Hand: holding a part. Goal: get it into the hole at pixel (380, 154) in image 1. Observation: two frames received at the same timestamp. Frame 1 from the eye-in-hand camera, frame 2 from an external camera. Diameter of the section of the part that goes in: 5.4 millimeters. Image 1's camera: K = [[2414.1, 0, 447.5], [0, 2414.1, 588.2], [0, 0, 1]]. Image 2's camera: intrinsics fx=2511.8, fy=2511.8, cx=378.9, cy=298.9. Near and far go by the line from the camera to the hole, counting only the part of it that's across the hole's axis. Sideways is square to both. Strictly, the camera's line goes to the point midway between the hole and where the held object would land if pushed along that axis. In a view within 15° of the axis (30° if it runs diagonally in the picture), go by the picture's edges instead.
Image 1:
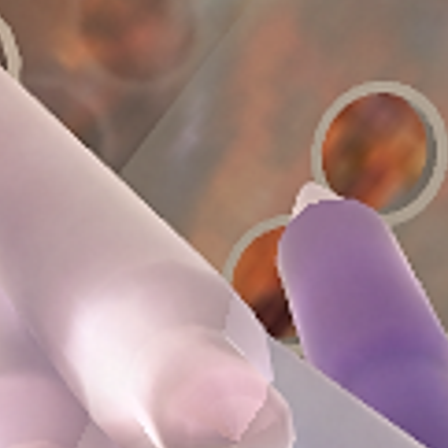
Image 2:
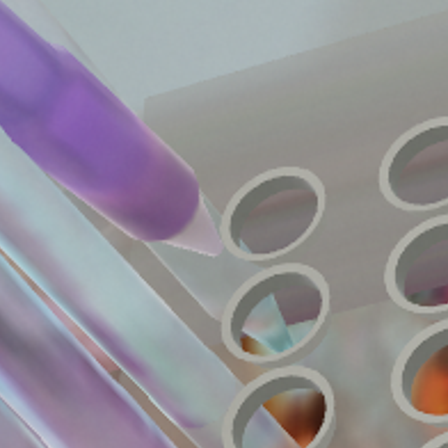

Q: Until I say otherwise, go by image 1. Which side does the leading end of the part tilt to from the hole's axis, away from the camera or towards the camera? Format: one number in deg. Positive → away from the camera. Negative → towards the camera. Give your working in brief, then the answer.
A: Leading end at (308, 189)
30 mm back along its center line: (362, 318)
If it were straight, that would be at (420, 250)
The difference has a component of 17.6 px towards the camera
At about 11.37 px/mm, that's 17.6 / 11.37 = 1.5 mm
Its rear end leans asin(1.5 / 30) = 3° that way, so its leading end points away from the camera
So: +3
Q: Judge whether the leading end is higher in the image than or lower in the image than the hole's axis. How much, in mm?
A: Lower, 5.8 mm
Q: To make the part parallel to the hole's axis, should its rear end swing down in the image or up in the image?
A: Up
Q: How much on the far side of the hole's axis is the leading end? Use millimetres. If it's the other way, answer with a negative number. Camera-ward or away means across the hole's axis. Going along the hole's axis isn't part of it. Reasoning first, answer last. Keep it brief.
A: Image 1: leading end at (308, 189), hole at (380, 154)
Image 2: leading end at (219, 251), hole at (272, 213)
Let g be the gap along the axis, d the offset away from image 1's camera, and s the offset downward in image 1
s ≈ 5.8 mm
In image 1 it looks -4.7 mm out along the axis: 0.36 g + 0.93 d - 0.03 s = -4.7
In image 2 it looks 0.0 mm out along the axis: 0.72 g - 0.2 d - 0.67 s = 0.0
Solving: g = 3.7 mm, d = -6.3 mm
So: -6.3
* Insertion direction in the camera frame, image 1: [-0.35, -0.31, 0.88]
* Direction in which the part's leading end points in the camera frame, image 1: [-0.19, -0.49, 0.85]
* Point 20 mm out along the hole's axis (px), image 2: (198, 109)
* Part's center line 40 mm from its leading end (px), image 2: (51, 108)
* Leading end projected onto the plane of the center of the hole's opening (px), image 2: (232, 269)
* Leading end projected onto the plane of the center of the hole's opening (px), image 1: (297, 182)
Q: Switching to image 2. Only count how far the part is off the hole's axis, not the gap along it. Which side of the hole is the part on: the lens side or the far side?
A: the lens side
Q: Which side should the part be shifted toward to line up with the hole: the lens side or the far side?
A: the far side
